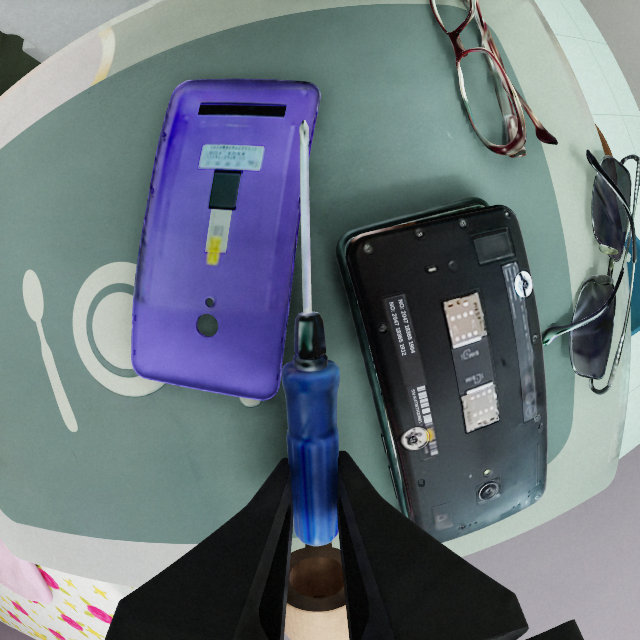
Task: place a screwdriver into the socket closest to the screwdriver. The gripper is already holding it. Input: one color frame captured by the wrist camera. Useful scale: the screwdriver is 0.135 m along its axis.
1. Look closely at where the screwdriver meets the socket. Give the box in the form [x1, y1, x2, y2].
[180, 360, 430, 610]
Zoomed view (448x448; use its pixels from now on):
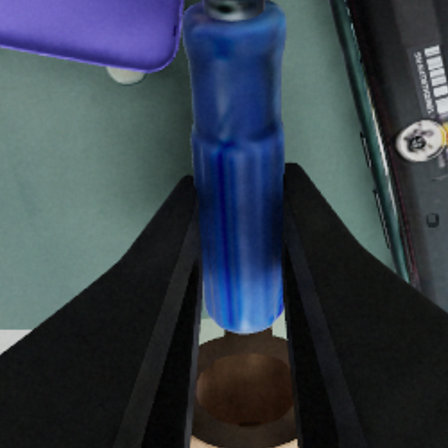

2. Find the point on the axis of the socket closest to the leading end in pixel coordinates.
(246, 354)

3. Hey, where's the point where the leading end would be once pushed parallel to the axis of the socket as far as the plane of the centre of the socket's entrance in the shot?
(246, 346)

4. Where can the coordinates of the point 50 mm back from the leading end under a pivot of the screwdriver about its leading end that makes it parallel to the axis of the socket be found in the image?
(236, 105)

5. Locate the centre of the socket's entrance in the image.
(247, 387)

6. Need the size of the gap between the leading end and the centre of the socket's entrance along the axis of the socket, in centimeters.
1.15 cm

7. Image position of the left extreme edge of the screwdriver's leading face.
(210, 313)

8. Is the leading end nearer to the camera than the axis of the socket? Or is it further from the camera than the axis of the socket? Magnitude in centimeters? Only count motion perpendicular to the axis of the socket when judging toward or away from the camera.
further, 1.24 cm

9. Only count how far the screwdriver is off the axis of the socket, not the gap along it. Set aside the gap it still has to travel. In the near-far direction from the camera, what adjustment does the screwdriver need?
Move it nearer the camera.

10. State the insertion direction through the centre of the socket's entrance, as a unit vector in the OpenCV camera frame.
[0.03, 0.99, 0.15]

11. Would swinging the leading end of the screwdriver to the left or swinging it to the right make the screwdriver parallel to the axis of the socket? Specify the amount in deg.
0°

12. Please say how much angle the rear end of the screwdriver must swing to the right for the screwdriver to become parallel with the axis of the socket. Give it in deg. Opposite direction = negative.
0

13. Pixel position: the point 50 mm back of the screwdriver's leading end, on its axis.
(236, 116)

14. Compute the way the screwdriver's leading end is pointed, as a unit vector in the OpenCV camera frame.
[0.02, 0.97, 0.23]

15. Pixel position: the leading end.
(245, 312)

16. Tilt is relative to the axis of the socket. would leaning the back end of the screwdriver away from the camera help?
yes

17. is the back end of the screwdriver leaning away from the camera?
no

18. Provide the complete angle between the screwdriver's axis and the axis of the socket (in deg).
5°
